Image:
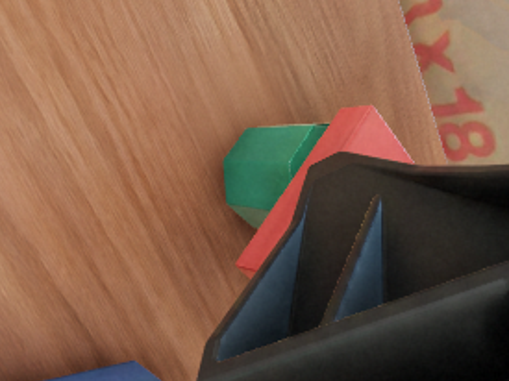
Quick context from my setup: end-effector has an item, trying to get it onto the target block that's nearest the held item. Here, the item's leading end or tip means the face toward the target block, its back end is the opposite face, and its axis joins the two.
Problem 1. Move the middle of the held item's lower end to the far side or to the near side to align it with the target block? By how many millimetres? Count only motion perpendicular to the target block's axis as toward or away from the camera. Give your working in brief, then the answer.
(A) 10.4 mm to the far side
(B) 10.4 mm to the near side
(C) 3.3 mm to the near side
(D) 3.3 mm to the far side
Leading end at (317,209), target block at (335,180)
Gap along the axis ≈ 4.5 mm
Pushed straight on, it lands at (308,207)
Its miss has a component of 24.2 px to the near side
Scale that way ≈ 2.33 px/mm
Offset = 24.2 / 2.33 = 10.4 mm
Final answer: A
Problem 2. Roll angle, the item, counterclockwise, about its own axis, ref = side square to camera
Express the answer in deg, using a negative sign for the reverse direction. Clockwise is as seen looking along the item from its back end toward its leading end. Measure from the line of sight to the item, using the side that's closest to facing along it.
-33
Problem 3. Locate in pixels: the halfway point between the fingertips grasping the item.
(354,191)
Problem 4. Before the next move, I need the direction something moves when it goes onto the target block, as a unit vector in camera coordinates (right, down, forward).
[-0.65, -0.01, 0.76]
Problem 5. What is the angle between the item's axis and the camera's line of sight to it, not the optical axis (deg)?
42°
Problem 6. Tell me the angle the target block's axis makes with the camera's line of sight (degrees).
43°
